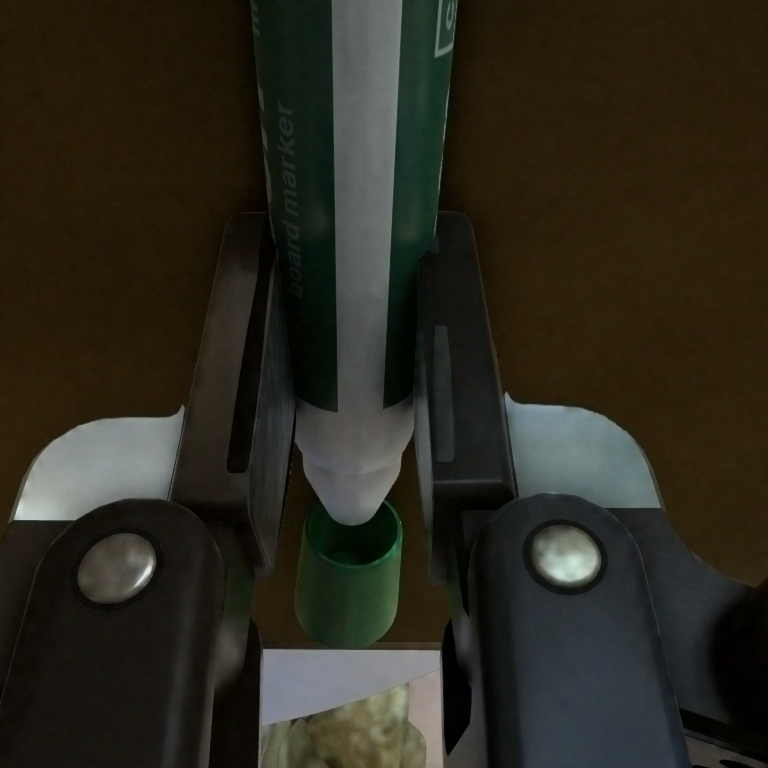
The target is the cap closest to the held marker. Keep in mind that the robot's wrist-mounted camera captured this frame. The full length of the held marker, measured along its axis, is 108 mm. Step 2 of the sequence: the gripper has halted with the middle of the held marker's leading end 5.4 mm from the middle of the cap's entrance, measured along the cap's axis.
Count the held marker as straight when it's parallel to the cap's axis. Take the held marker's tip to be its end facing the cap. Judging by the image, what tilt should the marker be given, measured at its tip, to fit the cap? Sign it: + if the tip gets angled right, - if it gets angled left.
-3.2°
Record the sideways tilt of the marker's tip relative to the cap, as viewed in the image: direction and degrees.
Right, 3.2°
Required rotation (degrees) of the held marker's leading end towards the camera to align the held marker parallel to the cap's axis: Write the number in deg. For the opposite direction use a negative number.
0.2
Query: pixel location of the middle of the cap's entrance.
[353, 526]
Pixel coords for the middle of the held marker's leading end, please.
[352, 504]
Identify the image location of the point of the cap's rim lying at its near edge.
[349, 565]
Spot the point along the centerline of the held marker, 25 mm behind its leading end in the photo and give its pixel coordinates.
[352, 385]
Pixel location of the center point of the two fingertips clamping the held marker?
[352, 274]
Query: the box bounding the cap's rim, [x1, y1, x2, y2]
[308, 491, 397, 565]
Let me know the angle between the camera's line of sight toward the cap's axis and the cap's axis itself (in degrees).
36.7
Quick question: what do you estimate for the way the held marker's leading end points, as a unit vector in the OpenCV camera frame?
[-0.04, 0.76, 0.65]
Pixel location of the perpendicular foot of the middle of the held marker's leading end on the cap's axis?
[355, 505]
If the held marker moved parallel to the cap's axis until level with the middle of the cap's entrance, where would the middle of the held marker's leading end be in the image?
[350, 525]
